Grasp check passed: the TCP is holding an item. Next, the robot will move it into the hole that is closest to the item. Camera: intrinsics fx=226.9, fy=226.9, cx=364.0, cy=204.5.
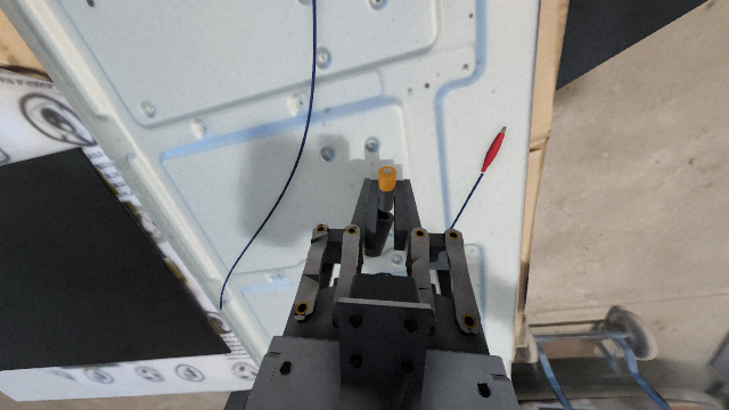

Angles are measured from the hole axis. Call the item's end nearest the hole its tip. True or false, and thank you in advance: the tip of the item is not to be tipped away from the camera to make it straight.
True
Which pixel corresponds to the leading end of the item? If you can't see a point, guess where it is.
(386, 206)
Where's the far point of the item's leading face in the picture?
(387, 200)
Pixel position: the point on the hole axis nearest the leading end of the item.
(381, 209)
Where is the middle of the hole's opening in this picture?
(380, 214)
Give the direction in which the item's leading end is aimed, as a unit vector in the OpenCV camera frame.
[0.06, 0.54, 0.84]
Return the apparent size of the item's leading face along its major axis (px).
15 px
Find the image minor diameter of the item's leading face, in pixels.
13 px
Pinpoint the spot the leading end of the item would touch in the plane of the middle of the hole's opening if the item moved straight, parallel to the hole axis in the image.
(384, 210)
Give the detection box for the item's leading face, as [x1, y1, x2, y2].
[378, 199, 393, 212]
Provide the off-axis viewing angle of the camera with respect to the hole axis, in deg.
63.3 deg
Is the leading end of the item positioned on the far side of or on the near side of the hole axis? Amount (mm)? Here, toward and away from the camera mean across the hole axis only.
Hard to tell from this view: somewhere between 4.0 mm to the far side and 15.0 mm to the far side. A closer look or another angle would help.
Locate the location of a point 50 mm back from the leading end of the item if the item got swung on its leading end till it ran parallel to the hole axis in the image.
(403, 155)
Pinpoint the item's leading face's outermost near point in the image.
(384, 212)
